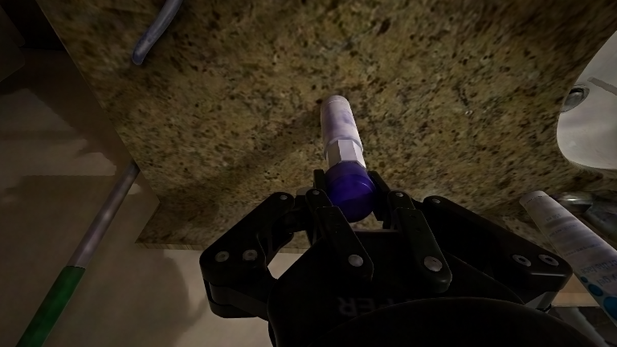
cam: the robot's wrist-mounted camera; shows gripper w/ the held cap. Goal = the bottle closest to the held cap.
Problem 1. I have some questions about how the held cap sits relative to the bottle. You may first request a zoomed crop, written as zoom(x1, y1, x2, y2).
zoom(280, 140, 380, 240)
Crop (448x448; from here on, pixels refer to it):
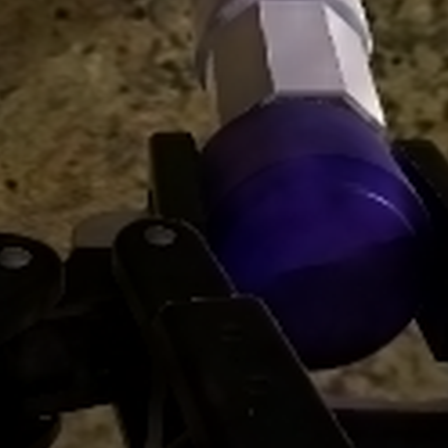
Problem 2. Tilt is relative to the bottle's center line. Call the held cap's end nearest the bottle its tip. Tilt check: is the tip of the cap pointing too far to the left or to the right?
left
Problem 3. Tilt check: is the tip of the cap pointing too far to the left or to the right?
left
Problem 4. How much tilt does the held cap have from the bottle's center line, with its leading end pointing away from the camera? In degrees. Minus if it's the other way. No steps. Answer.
+21
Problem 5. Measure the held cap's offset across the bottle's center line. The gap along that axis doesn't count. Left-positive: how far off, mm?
3.3 mm
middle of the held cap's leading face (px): [288, 194]
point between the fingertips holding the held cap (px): [285, 179]
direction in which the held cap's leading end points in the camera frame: [-0.02, -0.38, 0.93]
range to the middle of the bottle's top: 18.0 cm
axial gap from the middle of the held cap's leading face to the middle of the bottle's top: 9.4 mm
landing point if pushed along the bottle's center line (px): [281, 157]
